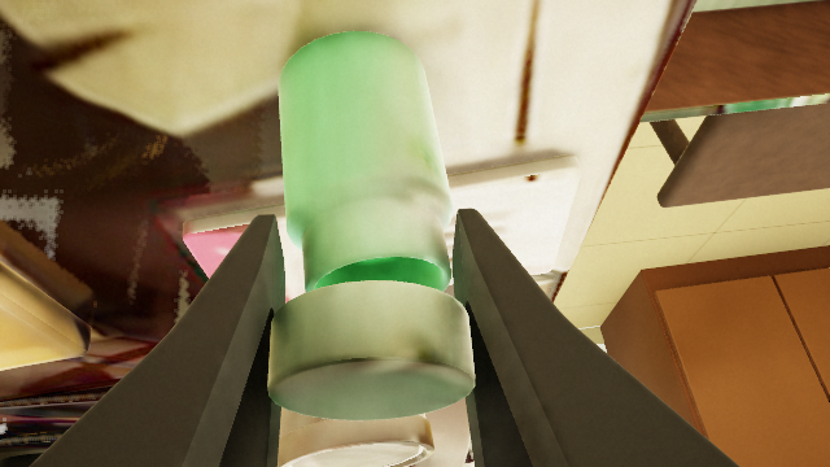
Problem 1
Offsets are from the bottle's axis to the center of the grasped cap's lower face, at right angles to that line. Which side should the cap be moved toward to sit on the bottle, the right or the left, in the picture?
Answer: right
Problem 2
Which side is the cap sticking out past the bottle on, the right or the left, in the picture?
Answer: left
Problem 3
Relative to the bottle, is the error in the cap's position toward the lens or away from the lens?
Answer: Toward the lens
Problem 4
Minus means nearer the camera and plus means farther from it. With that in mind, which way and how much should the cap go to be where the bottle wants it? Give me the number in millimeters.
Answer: +7.9 mm
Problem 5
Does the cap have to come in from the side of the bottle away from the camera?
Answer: No
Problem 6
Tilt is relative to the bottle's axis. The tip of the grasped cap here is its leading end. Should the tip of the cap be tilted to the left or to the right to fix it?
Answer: The tip should be tilted to the left.
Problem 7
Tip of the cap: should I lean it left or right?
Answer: Left.
